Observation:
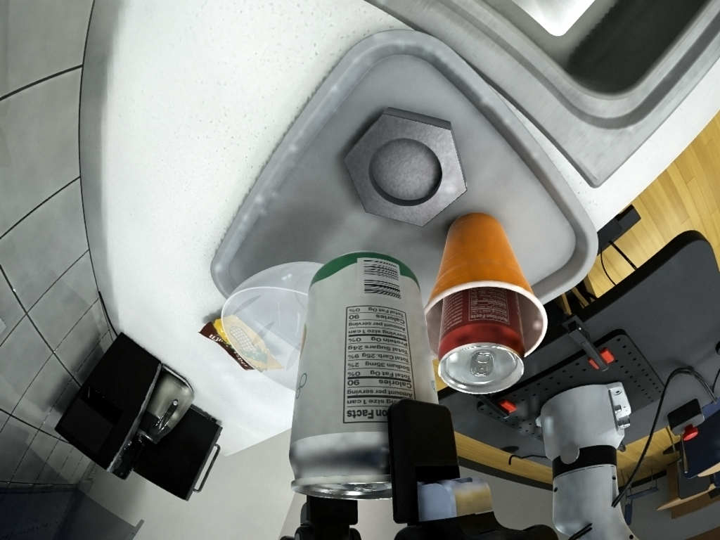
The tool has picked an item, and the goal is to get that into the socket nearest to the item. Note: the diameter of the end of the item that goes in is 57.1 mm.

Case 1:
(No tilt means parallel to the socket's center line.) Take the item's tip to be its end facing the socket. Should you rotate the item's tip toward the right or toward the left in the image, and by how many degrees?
Toward the right, 14°
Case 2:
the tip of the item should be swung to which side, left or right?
right
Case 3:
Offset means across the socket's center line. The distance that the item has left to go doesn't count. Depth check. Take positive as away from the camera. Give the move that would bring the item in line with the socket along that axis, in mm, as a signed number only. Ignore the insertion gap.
-18
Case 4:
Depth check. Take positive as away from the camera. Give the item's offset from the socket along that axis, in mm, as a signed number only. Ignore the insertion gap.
+18
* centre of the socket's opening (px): (404, 173)
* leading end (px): (364, 283)
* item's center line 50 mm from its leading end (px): (365, 365)
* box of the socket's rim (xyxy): [368, 138, 442, 206]
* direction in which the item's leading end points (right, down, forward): [0.00, -0.68, 0.73]
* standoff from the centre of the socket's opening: 114 mm
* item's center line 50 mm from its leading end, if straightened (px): (337, 359)
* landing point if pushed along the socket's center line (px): (396, 191)
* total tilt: 14°
